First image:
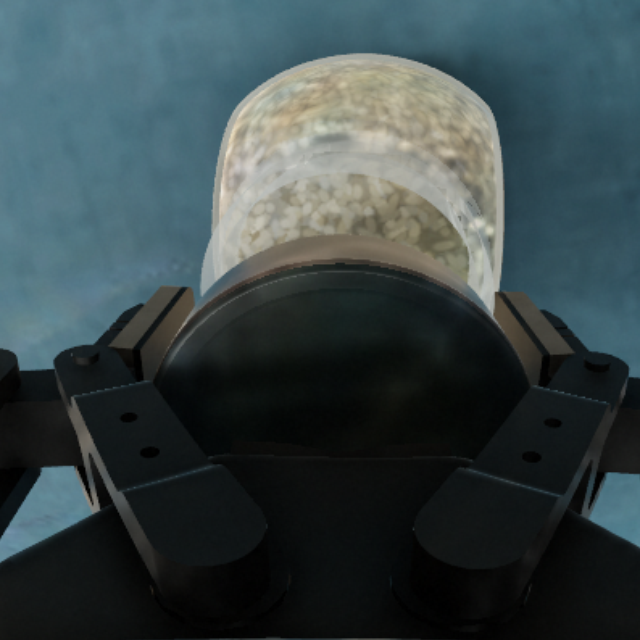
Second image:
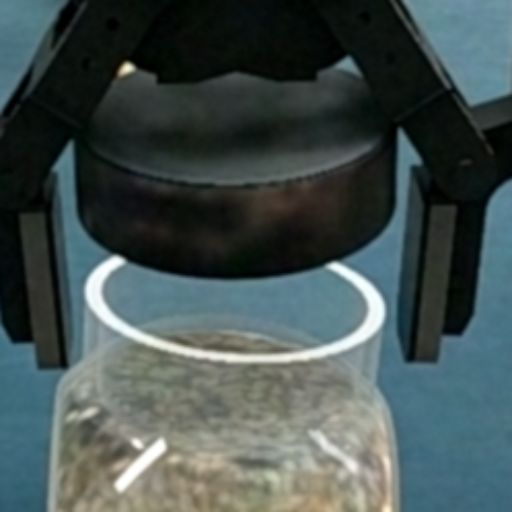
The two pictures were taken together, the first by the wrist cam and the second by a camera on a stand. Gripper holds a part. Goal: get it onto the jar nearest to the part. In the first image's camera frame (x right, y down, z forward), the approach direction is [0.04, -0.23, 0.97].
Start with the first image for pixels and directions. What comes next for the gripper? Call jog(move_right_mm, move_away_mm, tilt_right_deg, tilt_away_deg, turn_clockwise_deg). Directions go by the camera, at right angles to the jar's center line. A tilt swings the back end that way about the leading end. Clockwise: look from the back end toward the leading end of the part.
jog(-2.6, -13.6, -4, 7, 0)
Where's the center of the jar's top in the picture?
(345, 304)
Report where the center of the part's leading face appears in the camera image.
(341, 401)
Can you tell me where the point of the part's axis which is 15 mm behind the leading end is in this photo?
(341, 440)
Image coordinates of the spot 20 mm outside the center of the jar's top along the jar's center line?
(335, 351)
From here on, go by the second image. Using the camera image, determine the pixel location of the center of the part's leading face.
(235, 202)
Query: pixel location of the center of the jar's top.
(234, 296)
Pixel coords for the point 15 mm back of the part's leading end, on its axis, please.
(234, 135)
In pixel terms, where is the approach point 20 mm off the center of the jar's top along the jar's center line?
(242, 203)
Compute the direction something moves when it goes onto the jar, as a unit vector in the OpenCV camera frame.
[-0.06, 0.88, 0.47]
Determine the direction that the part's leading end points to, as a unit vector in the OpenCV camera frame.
[0.03, 0.82, 0.57]
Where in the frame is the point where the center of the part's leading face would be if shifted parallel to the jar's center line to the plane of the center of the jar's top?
(230, 269)
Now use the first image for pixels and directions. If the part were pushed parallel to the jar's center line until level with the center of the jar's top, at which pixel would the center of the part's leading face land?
(347, 363)
